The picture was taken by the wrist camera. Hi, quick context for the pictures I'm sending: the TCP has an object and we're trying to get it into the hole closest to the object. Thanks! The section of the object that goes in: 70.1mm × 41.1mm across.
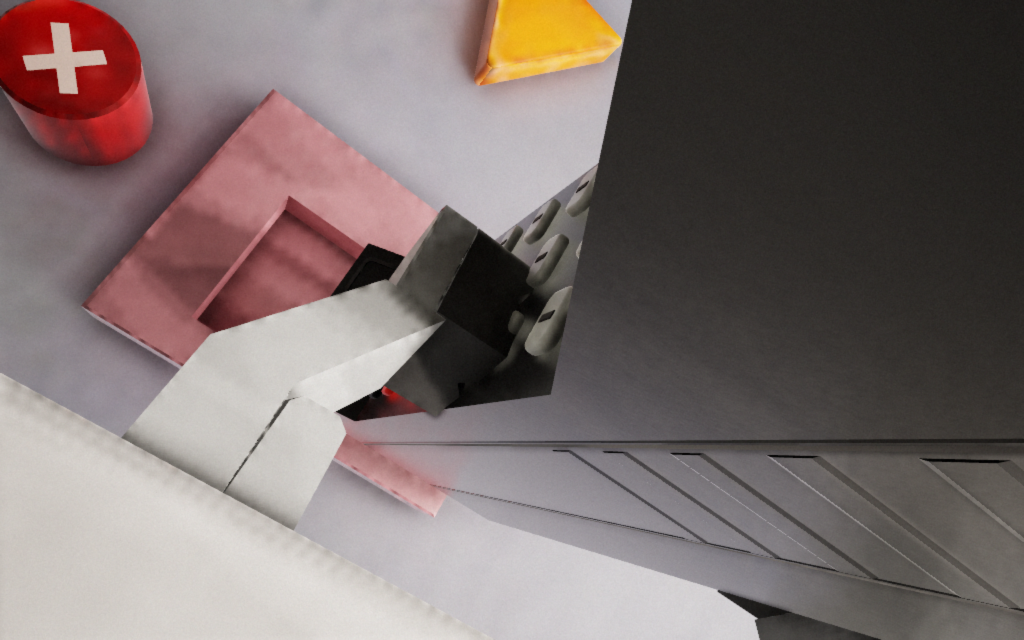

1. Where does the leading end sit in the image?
(423, 392)
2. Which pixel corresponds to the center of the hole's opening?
(354, 328)
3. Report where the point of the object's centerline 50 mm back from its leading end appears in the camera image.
(488, 375)
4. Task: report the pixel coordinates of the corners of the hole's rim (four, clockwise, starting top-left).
(289, 194), (490, 337), (418, 459), (191, 317)
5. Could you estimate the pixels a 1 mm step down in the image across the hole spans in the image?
3.5
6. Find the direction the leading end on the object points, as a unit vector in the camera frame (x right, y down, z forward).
[-0.39, 0.17, 0.90]
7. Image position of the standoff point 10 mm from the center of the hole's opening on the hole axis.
(361, 322)
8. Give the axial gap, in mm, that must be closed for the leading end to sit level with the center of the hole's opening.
Can't tell exactly from nearly end-on: probably 5 to 25 mm. A look from the side would settle it.
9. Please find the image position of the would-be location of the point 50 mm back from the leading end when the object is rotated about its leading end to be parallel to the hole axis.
(491, 378)
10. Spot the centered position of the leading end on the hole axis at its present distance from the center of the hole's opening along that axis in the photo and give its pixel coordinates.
(360, 323)
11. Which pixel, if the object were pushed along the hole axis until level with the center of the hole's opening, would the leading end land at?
(415, 393)
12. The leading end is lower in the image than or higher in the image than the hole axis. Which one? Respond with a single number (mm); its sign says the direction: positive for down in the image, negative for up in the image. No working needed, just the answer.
18.2
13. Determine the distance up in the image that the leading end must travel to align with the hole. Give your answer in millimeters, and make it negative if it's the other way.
18.2
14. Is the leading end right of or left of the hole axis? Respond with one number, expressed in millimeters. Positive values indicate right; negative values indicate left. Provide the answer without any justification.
18.3
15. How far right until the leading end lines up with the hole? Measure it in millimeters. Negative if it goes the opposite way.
-18.3
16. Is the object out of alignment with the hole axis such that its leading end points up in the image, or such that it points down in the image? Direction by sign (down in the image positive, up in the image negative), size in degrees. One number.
1
